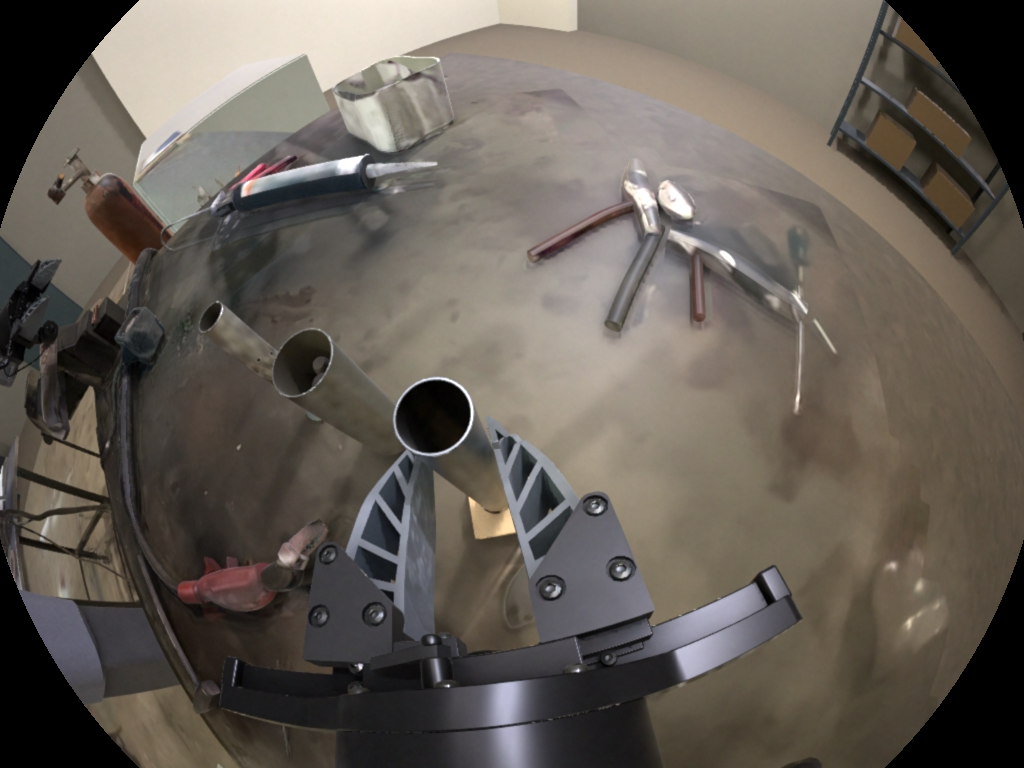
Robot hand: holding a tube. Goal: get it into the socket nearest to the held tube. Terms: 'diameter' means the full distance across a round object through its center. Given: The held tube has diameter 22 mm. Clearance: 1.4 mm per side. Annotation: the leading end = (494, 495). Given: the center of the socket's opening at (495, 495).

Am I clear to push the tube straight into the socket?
Yes. It's lined up and straight, so guide it straight in.
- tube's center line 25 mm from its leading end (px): (490, 489)
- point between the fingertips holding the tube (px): (458, 426)
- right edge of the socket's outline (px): (514, 495)
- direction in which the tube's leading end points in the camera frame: [0.06, 0.42, 0.91]
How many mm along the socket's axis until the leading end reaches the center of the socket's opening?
Hard to tell from nearly end-on: about 0 to 20 mm. A side view would settle it.
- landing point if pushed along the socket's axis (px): (495, 495)
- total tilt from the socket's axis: 2°
